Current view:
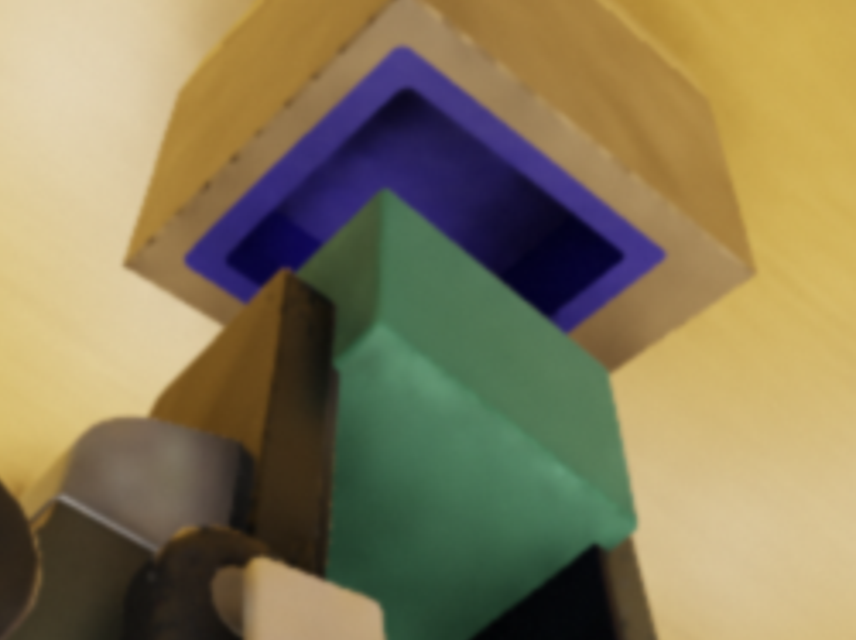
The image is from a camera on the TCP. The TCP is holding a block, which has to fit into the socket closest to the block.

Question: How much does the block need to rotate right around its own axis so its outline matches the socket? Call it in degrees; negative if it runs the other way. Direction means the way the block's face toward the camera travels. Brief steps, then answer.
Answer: Across its leading end, its midline runs from (278, 283) to (511, 457)
Matched to the socket, that would run from (275, 286) to (514, 455)
So it's rolled about 2° right
=> -2
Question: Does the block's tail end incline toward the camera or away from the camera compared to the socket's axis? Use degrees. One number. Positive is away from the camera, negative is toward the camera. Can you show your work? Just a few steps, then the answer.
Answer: If it were straight, the block would be seen about 46° from end-on
It's seen about 36° from end-on
Its tail end leans 46 - 36 = 10° toward the camera, so its leading end points away from the camera
=> -10
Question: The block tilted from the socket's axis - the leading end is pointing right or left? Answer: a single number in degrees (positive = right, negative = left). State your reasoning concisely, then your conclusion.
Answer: Leading end at (400, 375)
20 mm back along its center line: (403, 496)
If it were straight, that would be at (393, 521)
The difference has a component of 9.9 px right
At about 10.2 px/mm, that's 9.9 / 10.2 = 1.0 mm
Its tail end leans asin(1.0 / 20) = 3° that way, so its leading end points left
=> -3
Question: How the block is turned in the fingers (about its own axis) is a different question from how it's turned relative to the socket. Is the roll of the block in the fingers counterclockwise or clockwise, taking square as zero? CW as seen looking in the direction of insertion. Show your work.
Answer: Across its leading end, its midline runs from (278, 283) to (511, 457)
Square in the fingers, that would run from (273, 288) to (515, 454)
So it's rolled about 2° clockwise
=> Clockwise
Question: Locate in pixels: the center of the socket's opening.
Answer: (424, 260)
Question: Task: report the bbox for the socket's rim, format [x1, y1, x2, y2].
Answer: [216, 83, 633, 401]
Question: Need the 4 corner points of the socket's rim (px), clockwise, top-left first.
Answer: (216, 261), (406, 83), (633, 259), (439, 401)
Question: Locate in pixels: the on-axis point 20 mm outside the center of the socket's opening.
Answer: (420, 377)
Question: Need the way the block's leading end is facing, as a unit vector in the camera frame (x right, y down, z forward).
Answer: [-0.05, -0.50, 0.86]
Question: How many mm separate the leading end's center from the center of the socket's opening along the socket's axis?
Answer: 20.0 mm
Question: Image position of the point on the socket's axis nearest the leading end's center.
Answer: (420, 377)
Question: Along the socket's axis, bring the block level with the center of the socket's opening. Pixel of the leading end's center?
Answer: (406, 258)
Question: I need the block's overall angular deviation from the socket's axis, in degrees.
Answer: 11°
